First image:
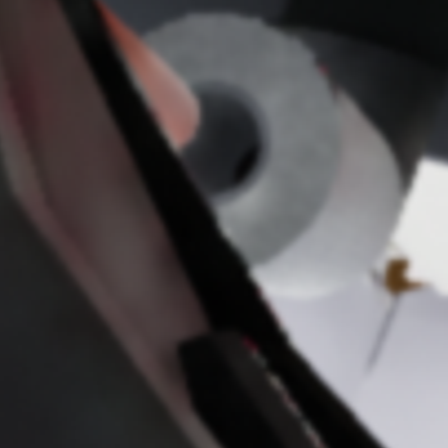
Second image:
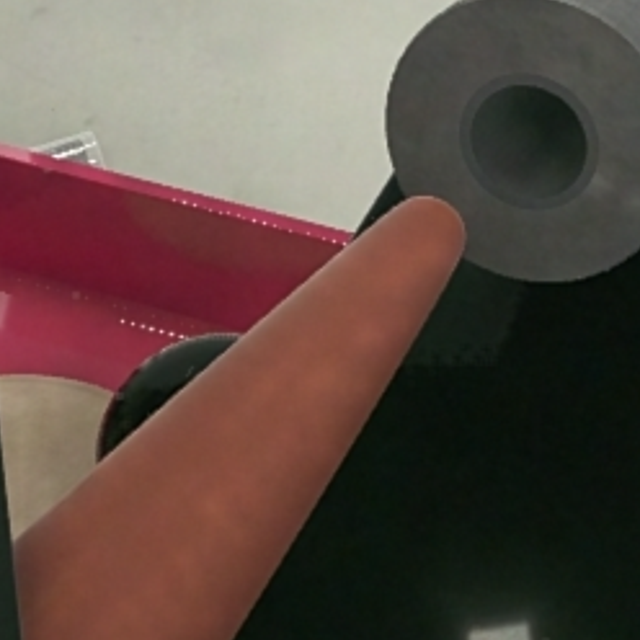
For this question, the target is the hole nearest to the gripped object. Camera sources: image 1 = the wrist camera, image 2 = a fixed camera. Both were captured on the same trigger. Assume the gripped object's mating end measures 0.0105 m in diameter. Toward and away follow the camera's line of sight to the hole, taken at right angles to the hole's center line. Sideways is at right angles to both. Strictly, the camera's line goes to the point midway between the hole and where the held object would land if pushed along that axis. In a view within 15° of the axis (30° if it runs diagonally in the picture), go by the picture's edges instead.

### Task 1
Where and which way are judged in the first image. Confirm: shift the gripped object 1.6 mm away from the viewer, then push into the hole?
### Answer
Yes. It's already straight, so go ahead.
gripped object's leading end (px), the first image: [171, 119]
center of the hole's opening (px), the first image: [208, 143]
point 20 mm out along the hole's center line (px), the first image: [156, 112]
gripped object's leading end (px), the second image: [433, 226]
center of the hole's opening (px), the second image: [528, 142]
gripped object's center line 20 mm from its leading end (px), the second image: [325, 354]
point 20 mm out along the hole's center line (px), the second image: [452, 231]
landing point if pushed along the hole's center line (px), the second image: [512, 137]
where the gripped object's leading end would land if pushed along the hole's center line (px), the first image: [222, 149]
